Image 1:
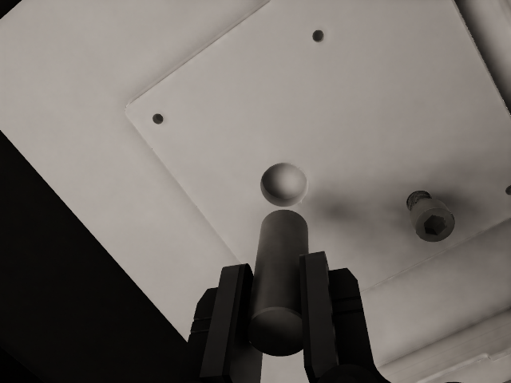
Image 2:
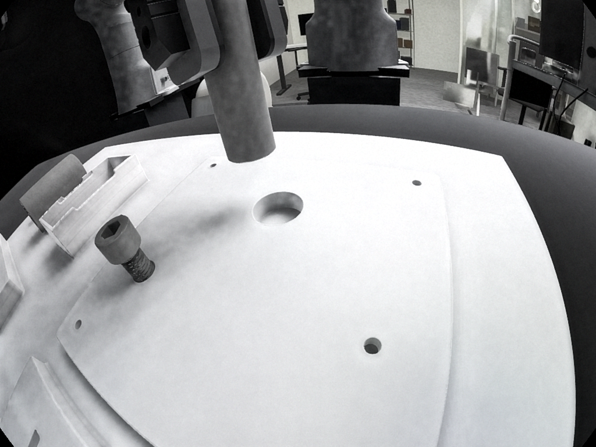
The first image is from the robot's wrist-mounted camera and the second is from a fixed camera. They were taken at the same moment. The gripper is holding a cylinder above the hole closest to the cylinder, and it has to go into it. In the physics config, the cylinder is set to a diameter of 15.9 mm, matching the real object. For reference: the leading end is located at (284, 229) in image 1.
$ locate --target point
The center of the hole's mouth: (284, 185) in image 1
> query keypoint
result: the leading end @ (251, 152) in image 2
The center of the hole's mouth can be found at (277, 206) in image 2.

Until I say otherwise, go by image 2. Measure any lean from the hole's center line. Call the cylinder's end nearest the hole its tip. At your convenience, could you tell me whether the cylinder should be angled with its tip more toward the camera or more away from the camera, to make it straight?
Away

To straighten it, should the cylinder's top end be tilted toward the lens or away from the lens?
Toward the lens, 4 degrees.

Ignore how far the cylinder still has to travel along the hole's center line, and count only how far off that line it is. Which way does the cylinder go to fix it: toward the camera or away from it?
Toward the camera, 8.3 mm.

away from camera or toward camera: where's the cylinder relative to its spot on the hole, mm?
away from camera, 8.3 mm

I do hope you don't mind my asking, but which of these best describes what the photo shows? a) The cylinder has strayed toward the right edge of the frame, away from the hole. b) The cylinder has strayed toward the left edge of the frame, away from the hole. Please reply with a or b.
b

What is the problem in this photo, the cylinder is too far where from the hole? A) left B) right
A

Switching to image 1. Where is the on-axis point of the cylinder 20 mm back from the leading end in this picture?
(282, 263)

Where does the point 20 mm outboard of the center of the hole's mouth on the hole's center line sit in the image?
(283, 207)

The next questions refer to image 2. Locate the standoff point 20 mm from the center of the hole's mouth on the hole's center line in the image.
(265, 153)

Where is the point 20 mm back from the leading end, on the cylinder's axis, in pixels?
(236, 92)

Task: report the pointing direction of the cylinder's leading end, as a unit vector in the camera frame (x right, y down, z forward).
[0.15, 0.77, 0.62]

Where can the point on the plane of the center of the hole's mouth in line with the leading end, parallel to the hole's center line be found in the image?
(263, 195)

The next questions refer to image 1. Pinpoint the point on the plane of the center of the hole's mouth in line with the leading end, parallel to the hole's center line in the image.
(284, 208)

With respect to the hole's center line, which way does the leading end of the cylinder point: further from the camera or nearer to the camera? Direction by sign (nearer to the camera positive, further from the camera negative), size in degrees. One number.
4
